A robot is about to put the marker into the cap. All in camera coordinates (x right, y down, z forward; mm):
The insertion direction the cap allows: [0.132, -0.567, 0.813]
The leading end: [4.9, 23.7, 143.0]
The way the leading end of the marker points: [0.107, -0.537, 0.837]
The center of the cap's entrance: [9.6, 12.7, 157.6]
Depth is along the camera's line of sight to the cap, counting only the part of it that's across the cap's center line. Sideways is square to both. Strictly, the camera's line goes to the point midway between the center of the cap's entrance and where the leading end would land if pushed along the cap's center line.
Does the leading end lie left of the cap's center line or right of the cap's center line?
left

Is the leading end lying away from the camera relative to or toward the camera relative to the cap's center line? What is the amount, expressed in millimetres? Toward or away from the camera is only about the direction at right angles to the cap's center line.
1 mm away

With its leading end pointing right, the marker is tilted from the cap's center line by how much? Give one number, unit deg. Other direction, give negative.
-1

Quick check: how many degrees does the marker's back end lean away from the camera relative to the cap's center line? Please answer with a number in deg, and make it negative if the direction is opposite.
-2
